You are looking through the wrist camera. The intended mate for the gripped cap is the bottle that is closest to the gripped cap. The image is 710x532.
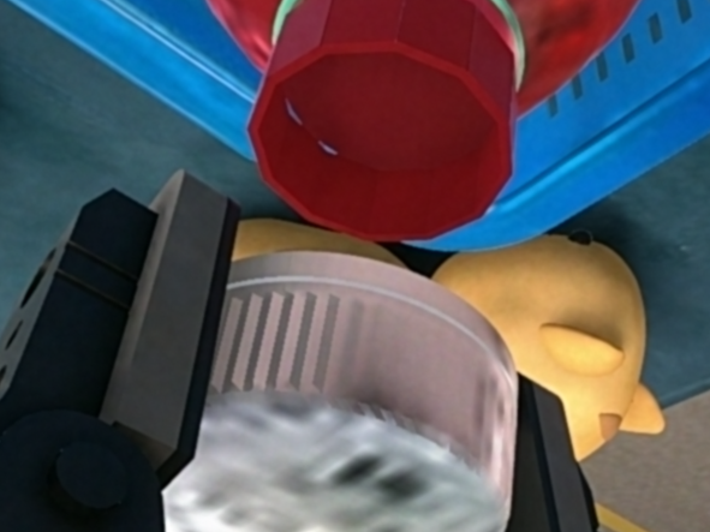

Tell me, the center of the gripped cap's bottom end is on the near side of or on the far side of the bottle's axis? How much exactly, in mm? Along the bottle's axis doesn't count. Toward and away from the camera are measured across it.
Far side, 3.3 mm

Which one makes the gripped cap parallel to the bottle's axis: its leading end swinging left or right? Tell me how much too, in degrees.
Right, 1 degree

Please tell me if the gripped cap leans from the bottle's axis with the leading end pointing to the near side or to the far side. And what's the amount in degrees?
Far side, 2 degrees

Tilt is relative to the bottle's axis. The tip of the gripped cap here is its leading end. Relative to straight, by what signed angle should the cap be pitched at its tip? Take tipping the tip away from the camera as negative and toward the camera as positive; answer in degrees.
+2°
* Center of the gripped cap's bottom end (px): (334, 377)
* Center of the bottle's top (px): (380, 151)
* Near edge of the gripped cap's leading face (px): (356, 256)
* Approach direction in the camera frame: [0.12, -0.78, 0.61]
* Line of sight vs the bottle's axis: 43 degrees
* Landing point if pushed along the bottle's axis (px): (373, 169)
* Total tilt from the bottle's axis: 2 degrees
